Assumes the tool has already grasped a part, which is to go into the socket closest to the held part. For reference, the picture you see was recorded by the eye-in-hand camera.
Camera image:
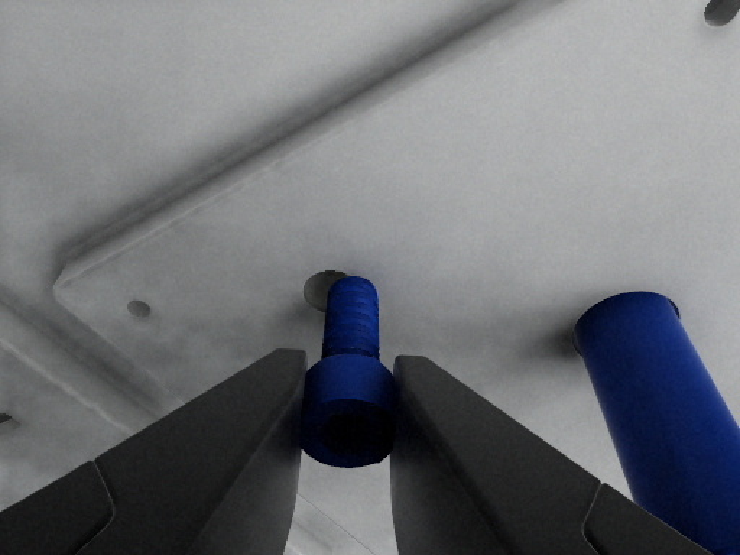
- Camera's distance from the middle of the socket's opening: 9.6 cm
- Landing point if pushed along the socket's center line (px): (352, 293)
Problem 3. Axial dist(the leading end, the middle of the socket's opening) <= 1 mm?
Yes
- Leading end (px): (352, 296)
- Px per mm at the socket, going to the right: 6.3
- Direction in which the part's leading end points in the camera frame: [0.00, -0.56, 0.83]
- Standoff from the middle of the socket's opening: 0.8 mm
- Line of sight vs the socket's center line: 42°
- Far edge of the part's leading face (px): (351, 316)
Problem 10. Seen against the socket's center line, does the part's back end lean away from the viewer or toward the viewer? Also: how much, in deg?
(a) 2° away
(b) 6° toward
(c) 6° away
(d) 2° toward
b
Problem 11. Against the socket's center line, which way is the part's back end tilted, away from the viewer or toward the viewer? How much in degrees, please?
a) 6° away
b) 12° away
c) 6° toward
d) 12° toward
c
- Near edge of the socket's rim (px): (332, 271)
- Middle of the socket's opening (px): (331, 293)
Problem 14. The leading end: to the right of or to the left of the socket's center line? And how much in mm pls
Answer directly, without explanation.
Right, 3.4 mm
